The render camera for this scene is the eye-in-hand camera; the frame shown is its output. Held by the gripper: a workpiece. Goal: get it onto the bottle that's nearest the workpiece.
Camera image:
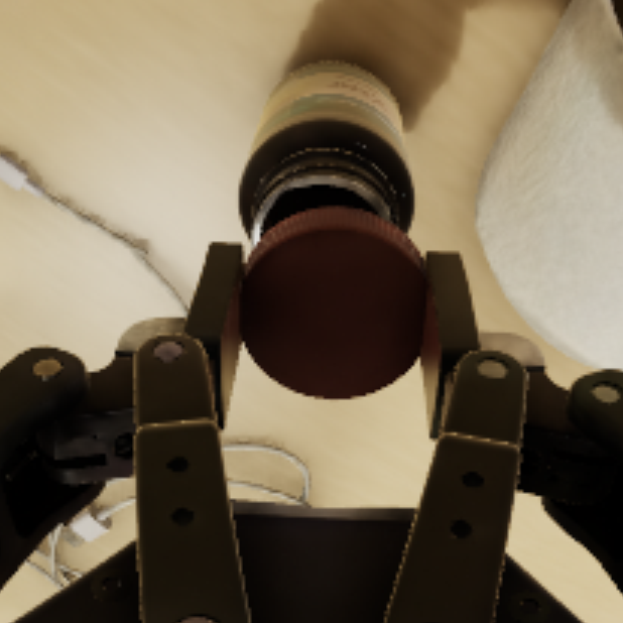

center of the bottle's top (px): (323, 244)
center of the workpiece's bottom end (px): (335, 295)
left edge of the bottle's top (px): (250, 240)
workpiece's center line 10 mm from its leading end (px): (334, 317)
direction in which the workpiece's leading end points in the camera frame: [0.05, -0.39, 0.92]
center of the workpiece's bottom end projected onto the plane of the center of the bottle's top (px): (337, 245)
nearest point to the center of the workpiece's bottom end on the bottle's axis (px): (320, 293)
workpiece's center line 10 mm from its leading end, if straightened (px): (334, 319)
